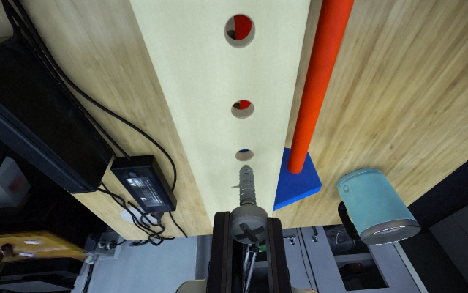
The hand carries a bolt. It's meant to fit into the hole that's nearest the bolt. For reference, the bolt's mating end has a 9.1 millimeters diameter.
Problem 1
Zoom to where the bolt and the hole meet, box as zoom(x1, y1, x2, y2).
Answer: zoom(200, 140, 300, 240)
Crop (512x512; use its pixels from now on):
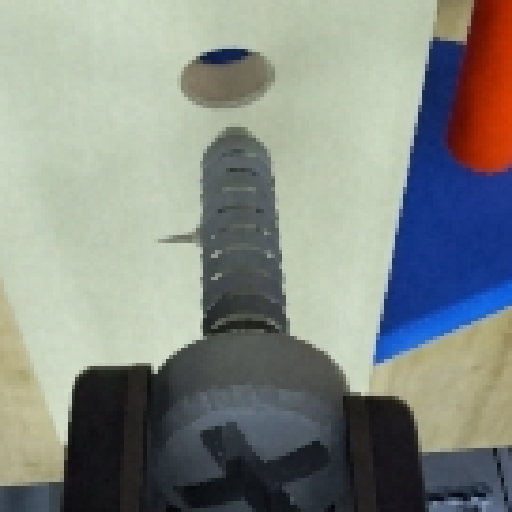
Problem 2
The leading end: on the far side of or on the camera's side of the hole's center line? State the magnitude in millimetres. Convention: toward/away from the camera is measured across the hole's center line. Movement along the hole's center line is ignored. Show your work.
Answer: Leading end at [235, 143], hole at [226, 79]
Gap along the axis ≈ 11.3 mm
Pushed straight in, it lands at [226, 78]
Its miss has a component of 1.3 px towards the camera
Scale that way ≈ 4.62 px/mm
Offset = 1.3 / 4.62 = 0.3 mm
So: Camera's side, 0.3 mm
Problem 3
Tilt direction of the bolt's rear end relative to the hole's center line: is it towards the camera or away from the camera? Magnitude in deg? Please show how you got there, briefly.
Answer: If it were straight, the bolt would be seen about 54° from end-on
It's seen about 36° from end-on
Its rear end leans 54 - 36 = 18° towards the camera, so its leading end points away from the camera
So: Towards, 18 degrees
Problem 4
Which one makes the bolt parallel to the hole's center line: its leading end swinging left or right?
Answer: Left
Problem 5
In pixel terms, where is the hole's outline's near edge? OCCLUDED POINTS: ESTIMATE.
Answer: [222, 51]
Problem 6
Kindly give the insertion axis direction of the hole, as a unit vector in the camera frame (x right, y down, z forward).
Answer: [-0.06, -0.73, 0.68]
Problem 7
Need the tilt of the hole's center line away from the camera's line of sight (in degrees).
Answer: 50 degrees
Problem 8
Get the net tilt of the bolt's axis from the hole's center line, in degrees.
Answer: 17 degrees
